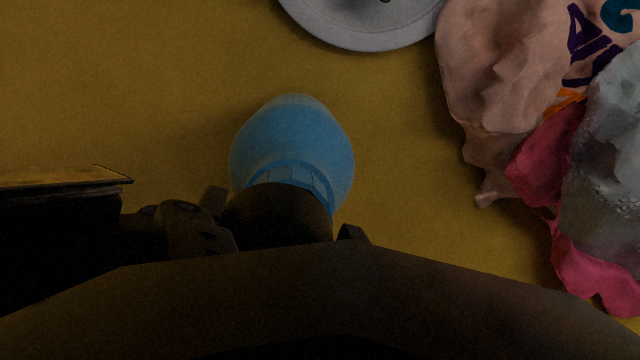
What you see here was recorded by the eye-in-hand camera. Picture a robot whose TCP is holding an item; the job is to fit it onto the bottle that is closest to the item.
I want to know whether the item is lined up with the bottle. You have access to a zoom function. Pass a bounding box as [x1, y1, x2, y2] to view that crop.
[170, 140, 390, 360]
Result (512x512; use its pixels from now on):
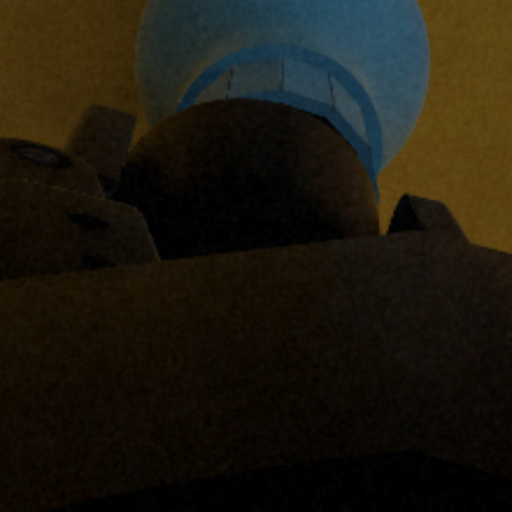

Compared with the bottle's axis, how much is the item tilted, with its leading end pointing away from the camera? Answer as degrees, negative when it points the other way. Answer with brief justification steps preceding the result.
Leading end at (243, 222)
10 mm back along its center line: (239, 258)
If it were straight, that would be at (240, 248)
The difference has a component of 10.3 px farther from the camera
At about 7.24 px/mm, that's 10.3 / 7.24 = 1.4 mm
Its rear end leans asin(1.4 / 10) = 8° that way, so its leading end points closer to the camera
Answer: -8

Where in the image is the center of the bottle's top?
(273, 193)

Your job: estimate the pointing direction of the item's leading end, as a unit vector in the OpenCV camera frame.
[-0.03, -0.36, 0.93]

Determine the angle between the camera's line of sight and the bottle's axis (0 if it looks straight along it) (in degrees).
18

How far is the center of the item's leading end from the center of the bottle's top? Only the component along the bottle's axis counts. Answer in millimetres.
15.4 mm

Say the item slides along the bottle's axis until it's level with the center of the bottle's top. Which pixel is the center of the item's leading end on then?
(247, 189)

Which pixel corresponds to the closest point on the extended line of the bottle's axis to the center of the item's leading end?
(272, 226)
